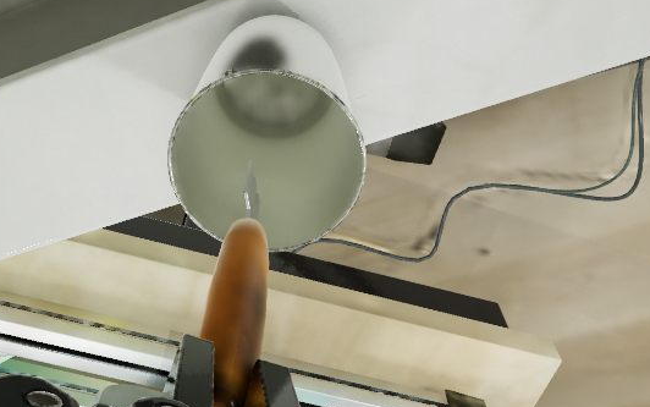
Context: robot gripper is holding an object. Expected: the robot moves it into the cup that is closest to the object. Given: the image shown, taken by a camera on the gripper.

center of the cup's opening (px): (266, 167)

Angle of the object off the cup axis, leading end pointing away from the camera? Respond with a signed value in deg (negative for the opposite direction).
0
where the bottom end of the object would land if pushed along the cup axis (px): (254, 179)
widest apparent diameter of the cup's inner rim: 190 px
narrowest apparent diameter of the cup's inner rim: 174 px

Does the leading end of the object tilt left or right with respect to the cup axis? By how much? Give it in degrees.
1 deg right
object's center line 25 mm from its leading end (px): (248, 215)

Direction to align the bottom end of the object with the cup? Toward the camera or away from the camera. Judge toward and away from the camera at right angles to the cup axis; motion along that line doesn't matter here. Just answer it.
toward
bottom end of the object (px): (254, 180)
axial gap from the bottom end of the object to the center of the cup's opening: 1.2 mm
